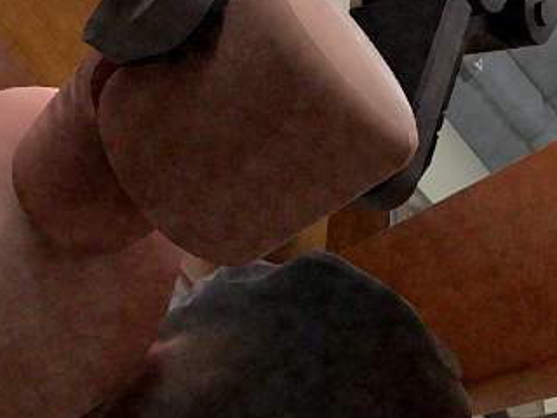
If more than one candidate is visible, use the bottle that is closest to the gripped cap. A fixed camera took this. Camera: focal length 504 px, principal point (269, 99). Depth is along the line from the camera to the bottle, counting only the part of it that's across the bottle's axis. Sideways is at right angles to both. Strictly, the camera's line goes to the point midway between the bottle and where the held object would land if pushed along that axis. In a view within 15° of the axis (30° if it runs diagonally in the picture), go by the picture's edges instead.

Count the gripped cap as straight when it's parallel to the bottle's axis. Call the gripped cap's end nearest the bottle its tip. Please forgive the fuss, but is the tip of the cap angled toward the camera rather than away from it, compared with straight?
Yes

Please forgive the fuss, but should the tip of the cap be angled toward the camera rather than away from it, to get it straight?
No

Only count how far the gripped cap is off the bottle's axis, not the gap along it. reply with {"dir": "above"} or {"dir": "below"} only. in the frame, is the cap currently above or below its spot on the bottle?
{"dir": "below"}

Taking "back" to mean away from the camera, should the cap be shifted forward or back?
back
